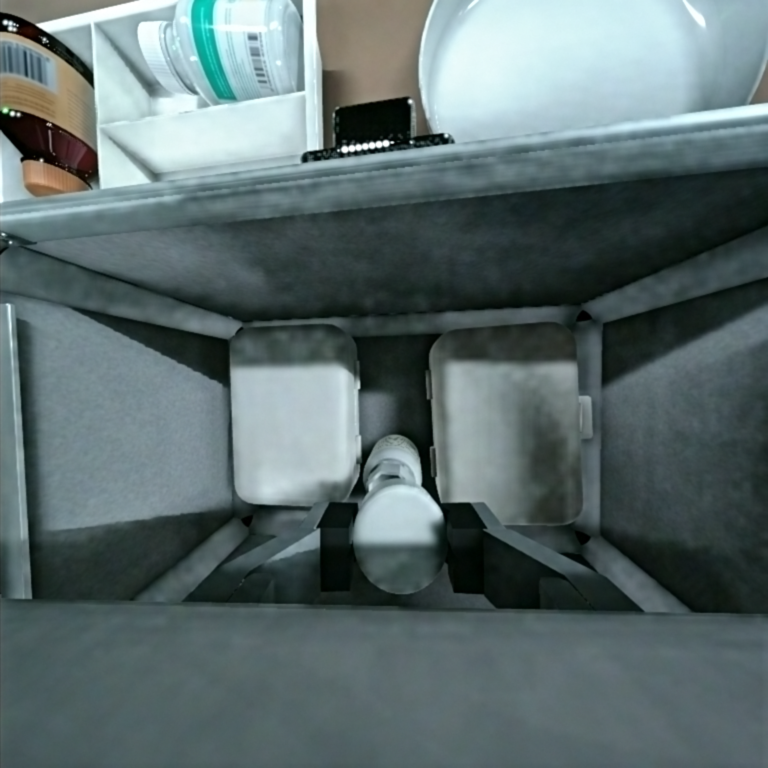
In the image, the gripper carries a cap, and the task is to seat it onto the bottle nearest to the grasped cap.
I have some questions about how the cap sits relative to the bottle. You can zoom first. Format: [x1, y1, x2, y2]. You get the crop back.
[300, 410, 490, 600]
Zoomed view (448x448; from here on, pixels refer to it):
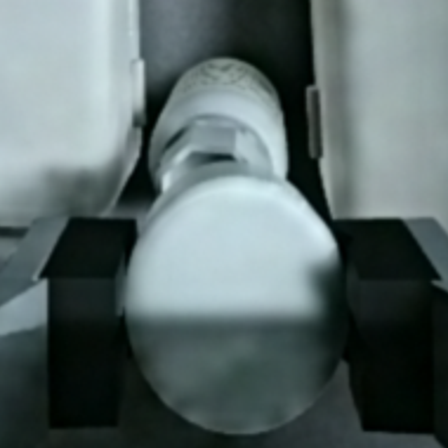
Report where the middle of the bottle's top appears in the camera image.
(210, 200)
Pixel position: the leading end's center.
(231, 263)
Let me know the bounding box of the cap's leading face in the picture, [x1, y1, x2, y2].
[136, 160, 327, 375]
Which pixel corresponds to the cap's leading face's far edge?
(220, 374)
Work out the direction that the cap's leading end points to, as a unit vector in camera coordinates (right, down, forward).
[0.01, 0.24, 0.97]
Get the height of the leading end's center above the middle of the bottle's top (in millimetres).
25.9
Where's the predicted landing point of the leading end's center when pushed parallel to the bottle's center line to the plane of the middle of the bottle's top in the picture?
(237, 182)
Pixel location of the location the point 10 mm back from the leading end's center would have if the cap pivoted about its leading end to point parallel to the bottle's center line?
(228, 309)
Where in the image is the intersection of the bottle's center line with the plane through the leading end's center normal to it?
(196, 286)
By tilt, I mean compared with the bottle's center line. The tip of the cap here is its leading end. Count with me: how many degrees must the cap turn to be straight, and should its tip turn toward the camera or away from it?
16.3 degrees, toward the camera.
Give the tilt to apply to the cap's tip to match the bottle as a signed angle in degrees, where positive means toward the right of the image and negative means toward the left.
+3.7°
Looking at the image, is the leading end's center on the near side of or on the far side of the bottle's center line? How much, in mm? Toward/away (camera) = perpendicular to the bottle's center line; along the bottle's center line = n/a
4.6 mm to the near side
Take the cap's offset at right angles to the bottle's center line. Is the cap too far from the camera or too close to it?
Too close to the camera, by 4.6 mm.
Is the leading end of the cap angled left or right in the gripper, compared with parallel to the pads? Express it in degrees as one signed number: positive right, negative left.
-1.9
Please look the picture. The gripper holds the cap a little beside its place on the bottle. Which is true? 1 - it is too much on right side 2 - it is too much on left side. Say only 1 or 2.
1
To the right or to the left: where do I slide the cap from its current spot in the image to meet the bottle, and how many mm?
To the left, 5.0 mm
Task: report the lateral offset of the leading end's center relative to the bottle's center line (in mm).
6.8
